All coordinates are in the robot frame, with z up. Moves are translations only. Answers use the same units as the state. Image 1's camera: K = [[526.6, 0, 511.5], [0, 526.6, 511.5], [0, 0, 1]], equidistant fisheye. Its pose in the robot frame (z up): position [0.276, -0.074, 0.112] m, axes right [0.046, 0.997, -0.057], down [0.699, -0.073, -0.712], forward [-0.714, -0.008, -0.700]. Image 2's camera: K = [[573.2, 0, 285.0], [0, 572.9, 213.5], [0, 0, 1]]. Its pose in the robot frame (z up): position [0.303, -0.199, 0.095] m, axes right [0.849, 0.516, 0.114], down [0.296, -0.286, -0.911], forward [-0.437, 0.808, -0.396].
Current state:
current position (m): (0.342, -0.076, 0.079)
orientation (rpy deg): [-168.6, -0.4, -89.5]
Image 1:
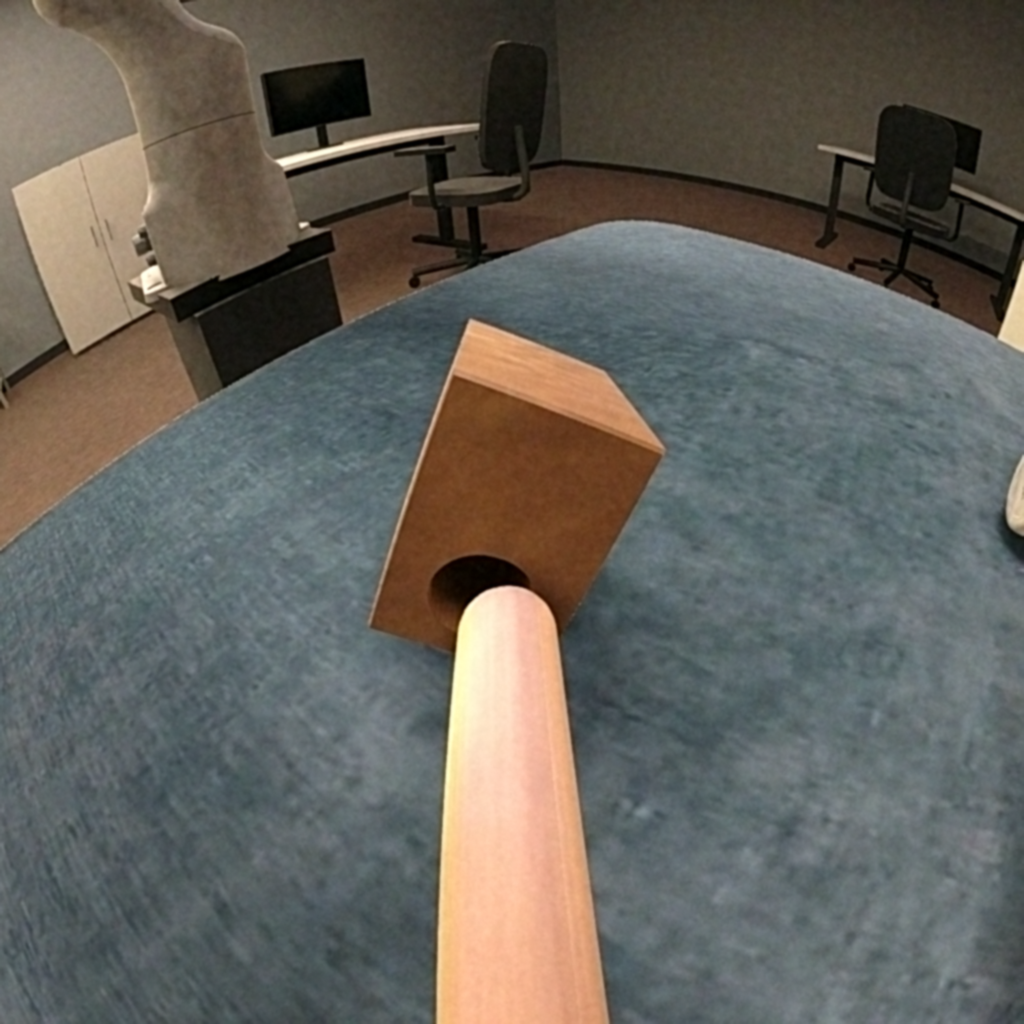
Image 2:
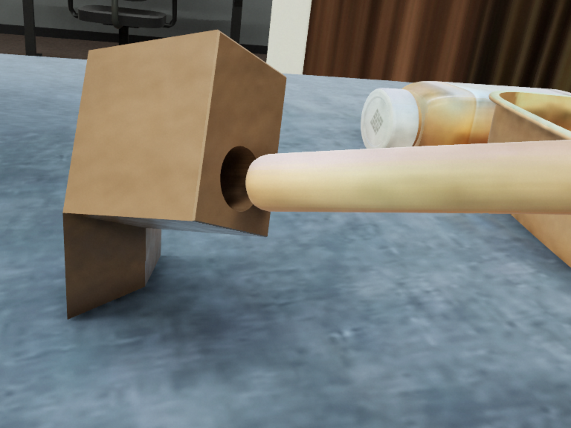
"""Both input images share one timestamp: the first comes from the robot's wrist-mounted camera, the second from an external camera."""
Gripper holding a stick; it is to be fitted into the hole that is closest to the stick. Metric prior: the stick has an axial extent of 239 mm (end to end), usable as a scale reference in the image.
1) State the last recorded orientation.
[-168.6, -0.4, -89.5]
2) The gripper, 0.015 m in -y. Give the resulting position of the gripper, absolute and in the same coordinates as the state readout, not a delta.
(0.342, -0.091, 0.079)
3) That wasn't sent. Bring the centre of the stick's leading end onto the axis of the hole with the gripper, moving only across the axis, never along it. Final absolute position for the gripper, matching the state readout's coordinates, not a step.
(0.341, -0.080, 0.081)
